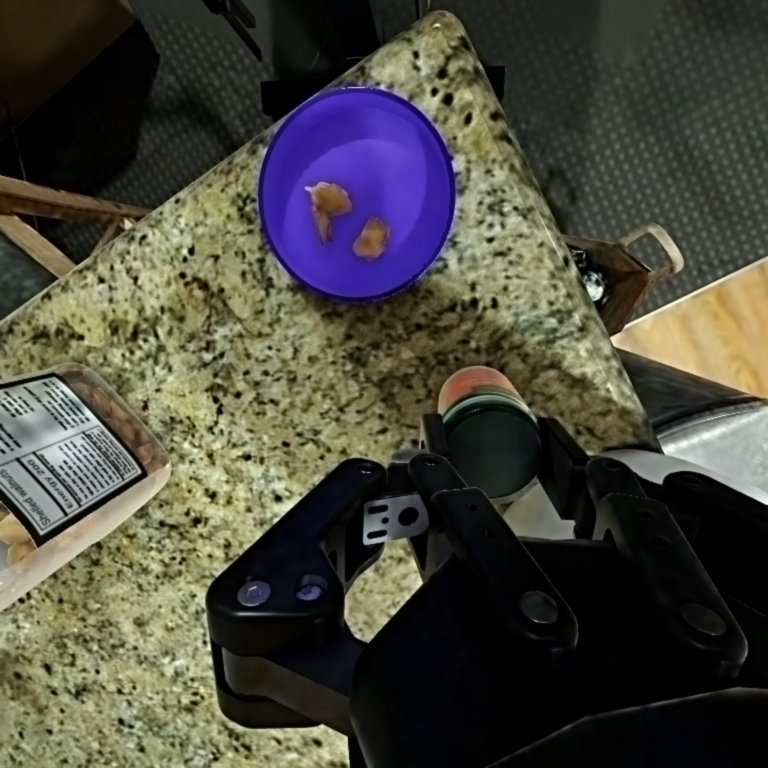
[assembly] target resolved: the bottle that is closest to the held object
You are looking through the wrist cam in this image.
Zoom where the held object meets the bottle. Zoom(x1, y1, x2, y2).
zoom(360, 260, 650, 550)
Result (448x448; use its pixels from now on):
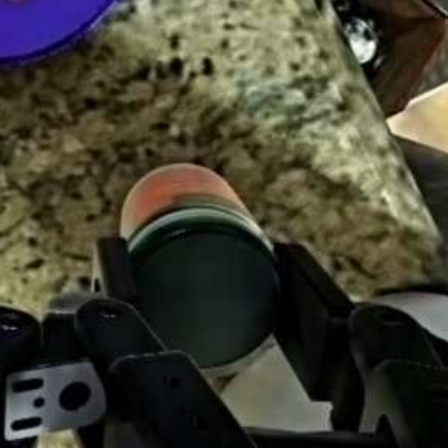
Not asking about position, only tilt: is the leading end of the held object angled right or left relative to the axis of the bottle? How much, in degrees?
2.8° left
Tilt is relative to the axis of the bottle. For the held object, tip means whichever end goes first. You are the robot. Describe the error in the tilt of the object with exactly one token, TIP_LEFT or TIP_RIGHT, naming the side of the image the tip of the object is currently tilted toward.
TIP_LEFT
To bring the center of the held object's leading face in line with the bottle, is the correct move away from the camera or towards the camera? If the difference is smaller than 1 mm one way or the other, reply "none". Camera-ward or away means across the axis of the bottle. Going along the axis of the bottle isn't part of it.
away
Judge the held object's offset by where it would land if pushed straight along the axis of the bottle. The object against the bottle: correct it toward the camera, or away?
away
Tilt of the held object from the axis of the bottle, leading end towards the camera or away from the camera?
towards
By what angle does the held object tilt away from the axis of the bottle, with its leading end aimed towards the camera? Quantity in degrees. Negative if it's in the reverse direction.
7.4
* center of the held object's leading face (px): (192, 275)
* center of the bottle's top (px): (209, 316)
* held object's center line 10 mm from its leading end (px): (199, 294)
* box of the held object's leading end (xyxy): [115, 203, 270, 342]
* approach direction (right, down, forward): [0.13, -0.22, 0.97]
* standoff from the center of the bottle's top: 13.5 mm
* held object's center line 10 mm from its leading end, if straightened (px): (196, 290)
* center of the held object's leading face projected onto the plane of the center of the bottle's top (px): (187, 258)
